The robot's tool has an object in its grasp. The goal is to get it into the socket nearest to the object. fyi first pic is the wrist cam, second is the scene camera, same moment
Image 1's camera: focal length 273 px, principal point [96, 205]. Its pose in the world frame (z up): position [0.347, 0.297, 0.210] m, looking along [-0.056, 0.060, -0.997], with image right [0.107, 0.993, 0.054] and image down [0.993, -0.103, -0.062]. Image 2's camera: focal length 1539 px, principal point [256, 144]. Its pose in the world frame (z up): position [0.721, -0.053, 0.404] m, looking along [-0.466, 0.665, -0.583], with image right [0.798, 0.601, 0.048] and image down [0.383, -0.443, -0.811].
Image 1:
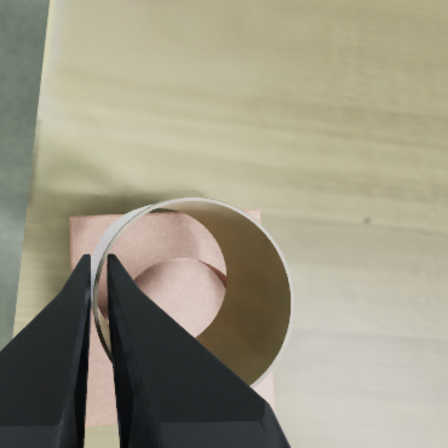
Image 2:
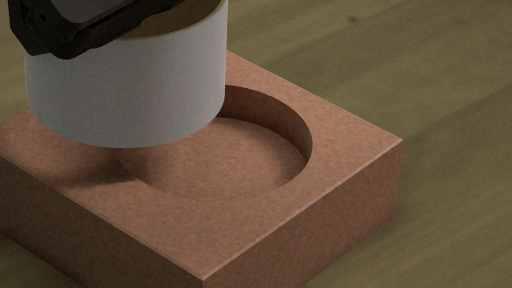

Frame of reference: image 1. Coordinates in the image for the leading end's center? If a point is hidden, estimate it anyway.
[160, 276]
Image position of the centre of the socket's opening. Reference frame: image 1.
[182, 324]
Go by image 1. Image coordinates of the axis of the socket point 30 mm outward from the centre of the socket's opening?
[204, 346]
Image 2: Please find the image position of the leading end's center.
[125, 91]
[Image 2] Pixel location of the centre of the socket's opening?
[212, 138]
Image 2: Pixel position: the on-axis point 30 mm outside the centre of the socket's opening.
[215, 77]
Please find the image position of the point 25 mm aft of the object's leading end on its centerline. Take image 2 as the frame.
[125, 37]
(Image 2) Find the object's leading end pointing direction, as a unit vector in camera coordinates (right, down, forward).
[-0.04, 0.82, 0.57]
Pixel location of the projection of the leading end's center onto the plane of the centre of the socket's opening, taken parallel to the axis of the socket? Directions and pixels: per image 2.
[125, 123]
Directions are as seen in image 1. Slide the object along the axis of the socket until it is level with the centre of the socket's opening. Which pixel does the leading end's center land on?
[152, 271]
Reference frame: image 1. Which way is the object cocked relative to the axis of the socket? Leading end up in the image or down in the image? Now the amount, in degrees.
Down, 1 degree
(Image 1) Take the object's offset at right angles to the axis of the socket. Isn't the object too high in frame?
Yes
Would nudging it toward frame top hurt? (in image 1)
Yes
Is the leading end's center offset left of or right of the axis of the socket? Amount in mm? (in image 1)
Left, 18.1 mm
